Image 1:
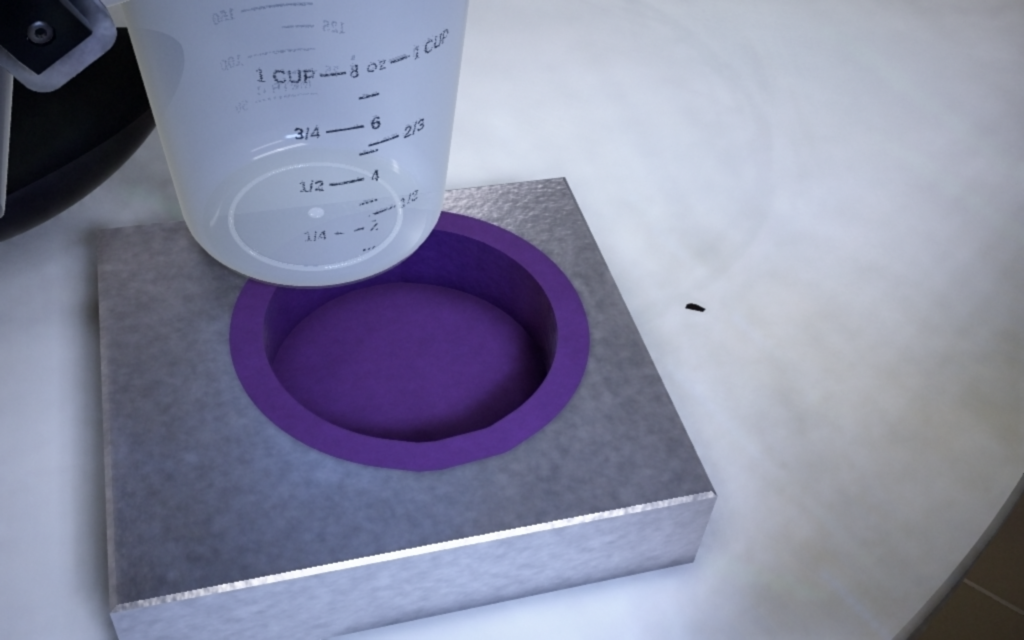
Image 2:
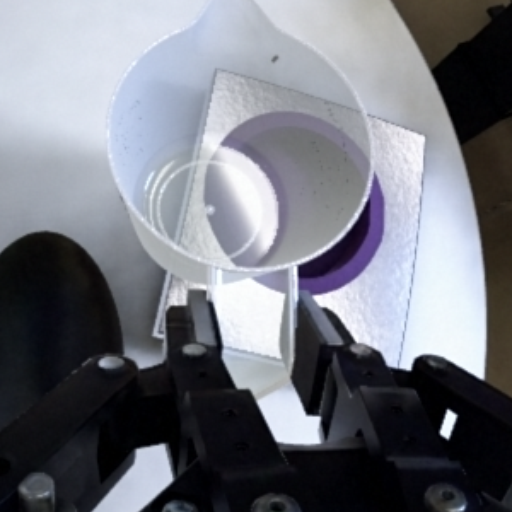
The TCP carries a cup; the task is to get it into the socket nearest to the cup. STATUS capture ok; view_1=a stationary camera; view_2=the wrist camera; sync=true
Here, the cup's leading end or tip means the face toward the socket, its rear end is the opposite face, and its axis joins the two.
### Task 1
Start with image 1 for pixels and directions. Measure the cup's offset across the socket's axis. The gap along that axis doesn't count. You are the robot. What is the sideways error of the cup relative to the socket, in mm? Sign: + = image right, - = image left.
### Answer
-24.0 mm

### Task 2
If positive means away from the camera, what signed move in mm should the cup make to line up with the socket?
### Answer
-37.3 mm

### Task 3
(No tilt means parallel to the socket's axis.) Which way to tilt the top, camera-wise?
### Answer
Toward the camera.
